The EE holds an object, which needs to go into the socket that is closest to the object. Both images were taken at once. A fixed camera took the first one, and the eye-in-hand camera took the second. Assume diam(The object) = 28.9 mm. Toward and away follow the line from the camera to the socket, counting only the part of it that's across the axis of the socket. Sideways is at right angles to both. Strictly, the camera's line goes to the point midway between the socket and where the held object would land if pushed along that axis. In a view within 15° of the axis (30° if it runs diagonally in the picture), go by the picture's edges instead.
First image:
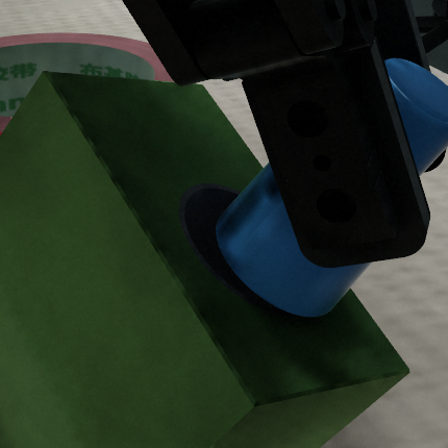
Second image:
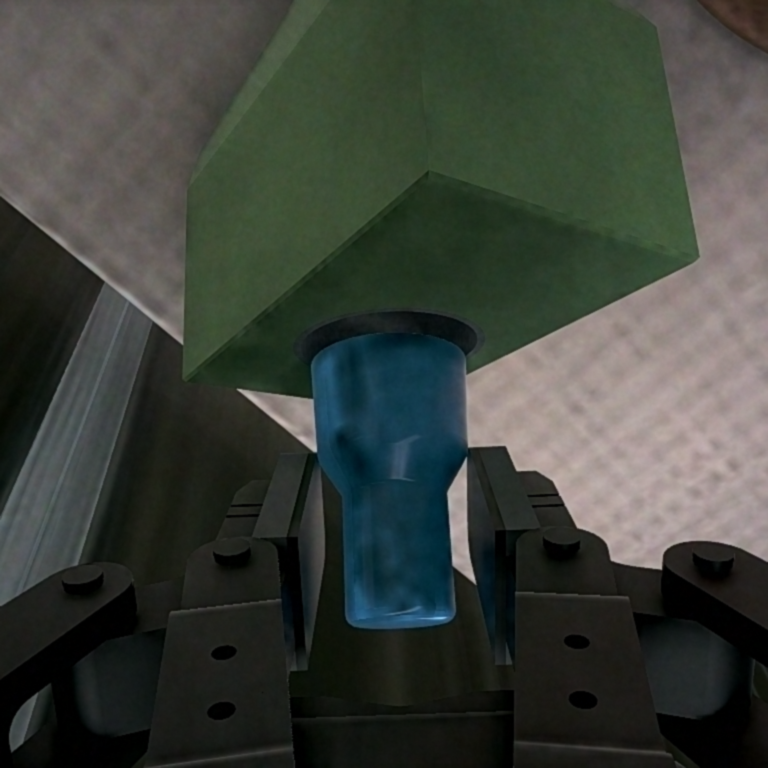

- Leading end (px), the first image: (276, 261)
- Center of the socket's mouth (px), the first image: (250, 246)
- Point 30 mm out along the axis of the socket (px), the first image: (344, 145)
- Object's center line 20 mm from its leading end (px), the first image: (335, 193)
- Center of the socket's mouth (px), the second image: (389, 346)
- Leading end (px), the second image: (388, 363)
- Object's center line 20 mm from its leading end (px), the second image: (393, 466)
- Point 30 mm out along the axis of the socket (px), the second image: (398, 510)
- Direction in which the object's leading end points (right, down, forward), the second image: [-0.04, -0.93, 0.36]
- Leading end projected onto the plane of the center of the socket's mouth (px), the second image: (388, 357)
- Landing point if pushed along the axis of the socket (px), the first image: (272, 264)

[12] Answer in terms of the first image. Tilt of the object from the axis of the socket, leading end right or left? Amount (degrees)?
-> Right, 2°

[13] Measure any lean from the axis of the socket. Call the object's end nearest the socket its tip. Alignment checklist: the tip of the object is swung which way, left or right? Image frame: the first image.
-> right

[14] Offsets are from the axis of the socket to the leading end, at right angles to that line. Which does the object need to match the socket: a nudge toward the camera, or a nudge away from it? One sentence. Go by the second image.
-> It needs a nudge toward the camera.

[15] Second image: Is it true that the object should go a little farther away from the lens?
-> No
